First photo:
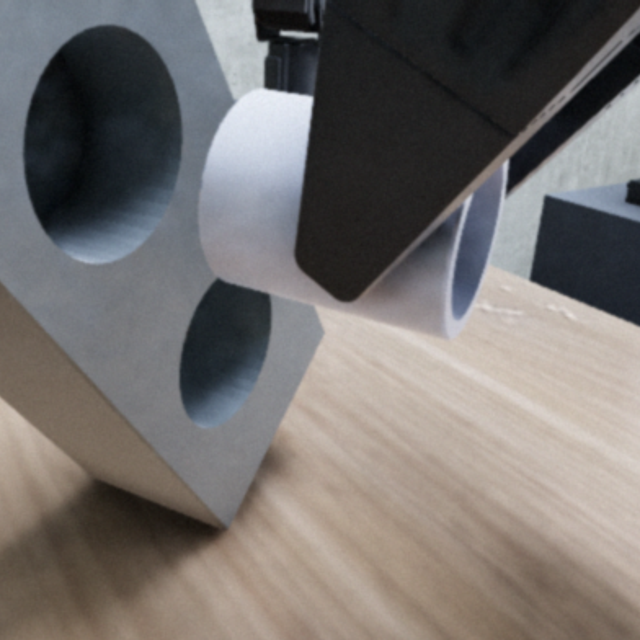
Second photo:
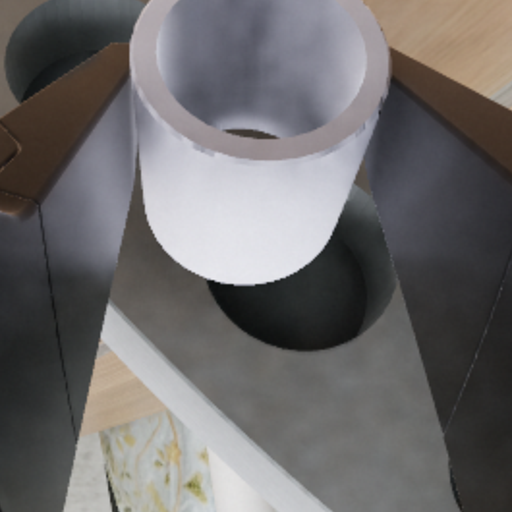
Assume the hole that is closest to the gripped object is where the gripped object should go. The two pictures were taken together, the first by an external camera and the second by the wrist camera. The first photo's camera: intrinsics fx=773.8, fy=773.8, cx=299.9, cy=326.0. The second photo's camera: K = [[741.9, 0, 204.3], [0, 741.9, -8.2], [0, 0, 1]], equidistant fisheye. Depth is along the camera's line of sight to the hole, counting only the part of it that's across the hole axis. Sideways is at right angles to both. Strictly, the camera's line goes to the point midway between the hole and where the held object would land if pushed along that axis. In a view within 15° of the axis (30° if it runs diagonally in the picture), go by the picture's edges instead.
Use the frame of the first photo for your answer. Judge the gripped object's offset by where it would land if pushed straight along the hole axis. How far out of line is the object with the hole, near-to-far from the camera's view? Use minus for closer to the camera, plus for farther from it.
+14 mm

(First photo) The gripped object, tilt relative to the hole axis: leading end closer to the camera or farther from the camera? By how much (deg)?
closer, 3°

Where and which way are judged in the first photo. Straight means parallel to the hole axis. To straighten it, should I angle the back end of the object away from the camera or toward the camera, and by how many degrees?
Toward the camera, 3 degrees

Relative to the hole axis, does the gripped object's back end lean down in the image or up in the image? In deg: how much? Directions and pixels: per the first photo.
down, 2°

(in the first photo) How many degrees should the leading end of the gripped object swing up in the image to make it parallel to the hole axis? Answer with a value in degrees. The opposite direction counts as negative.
-2
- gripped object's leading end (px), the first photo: (249, 188)
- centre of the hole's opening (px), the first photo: (112, 149)
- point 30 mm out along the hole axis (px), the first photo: (267, 176)
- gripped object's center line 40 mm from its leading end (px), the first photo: (474, 236)
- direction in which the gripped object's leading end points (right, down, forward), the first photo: [-0.90, -0.25, 0.36]
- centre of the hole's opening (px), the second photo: (302, 254)
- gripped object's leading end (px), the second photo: (242, 194)
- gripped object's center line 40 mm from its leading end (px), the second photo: (261, 51)
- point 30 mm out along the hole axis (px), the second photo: (337, 188)
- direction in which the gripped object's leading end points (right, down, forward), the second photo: [-0.02, 0.67, 0.74]
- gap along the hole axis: 19 mm
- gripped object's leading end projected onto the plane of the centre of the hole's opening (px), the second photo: (231, 234)
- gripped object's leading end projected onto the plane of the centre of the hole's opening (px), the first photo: (162, 172)
